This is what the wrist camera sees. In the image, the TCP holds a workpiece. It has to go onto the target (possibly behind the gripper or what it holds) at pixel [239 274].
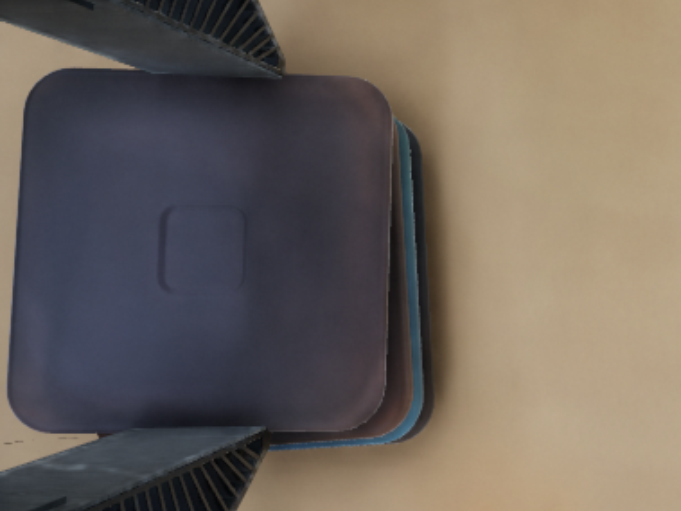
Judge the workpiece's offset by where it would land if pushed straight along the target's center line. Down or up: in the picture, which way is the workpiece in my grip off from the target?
up
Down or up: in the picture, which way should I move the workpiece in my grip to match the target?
down
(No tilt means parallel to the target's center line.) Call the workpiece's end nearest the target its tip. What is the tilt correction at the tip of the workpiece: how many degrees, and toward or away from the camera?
15° toward the camera
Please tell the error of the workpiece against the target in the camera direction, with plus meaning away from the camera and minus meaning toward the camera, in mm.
+1.0 mm
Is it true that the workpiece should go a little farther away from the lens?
No
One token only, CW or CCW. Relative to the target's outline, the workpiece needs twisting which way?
CCW
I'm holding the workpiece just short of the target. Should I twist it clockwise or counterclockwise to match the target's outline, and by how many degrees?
Counterclockwise, 6 degrees.
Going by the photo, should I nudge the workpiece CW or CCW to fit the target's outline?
Nudge it 6° CCW.
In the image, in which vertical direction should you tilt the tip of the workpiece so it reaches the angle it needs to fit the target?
Down
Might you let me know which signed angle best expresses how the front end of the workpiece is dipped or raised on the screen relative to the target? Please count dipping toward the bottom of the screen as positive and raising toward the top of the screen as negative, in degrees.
-2°
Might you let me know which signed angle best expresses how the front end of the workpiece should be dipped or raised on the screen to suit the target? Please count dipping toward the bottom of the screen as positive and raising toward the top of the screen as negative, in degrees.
+2°
